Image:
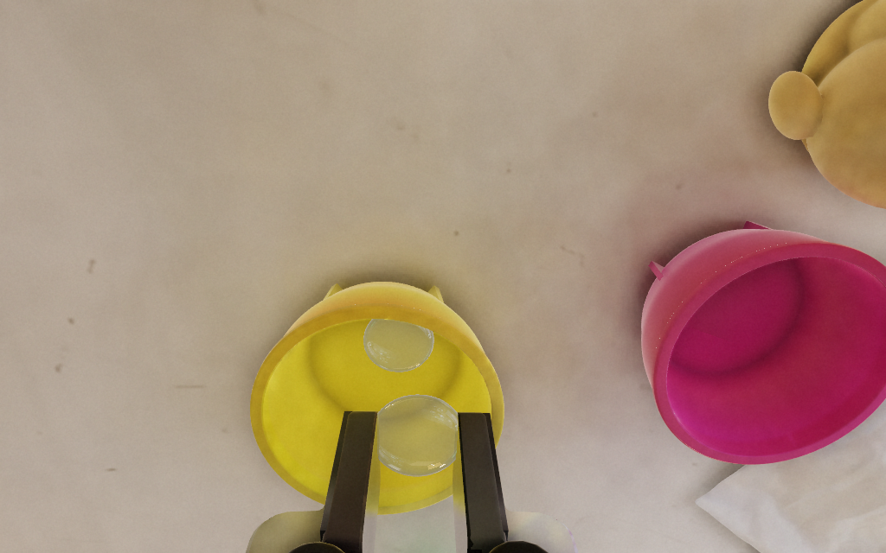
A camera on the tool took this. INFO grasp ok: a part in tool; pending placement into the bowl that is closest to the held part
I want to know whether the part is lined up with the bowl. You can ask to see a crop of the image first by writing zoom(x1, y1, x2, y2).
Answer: zoom(160, 73, 640, 553)
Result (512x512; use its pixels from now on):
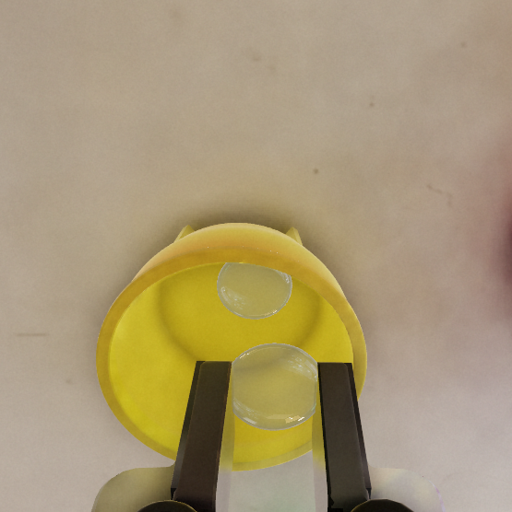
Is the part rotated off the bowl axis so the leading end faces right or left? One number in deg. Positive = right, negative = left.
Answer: +1
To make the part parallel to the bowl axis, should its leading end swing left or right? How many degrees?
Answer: Left, 1 deg
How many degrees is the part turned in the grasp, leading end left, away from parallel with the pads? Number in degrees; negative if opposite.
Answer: 0
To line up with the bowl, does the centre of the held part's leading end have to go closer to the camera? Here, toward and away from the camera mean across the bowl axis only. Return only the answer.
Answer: No
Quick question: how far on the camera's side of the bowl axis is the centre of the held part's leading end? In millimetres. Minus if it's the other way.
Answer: +2.9
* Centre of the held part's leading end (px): (274, 378)
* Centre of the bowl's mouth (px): (232, 370)
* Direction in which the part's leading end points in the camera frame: [-0.02, -0.40, 0.91]
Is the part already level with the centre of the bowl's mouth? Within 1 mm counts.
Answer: No
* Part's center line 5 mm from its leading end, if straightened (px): (274, 393)
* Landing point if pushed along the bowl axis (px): (274, 361)
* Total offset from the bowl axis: 9.6 mm
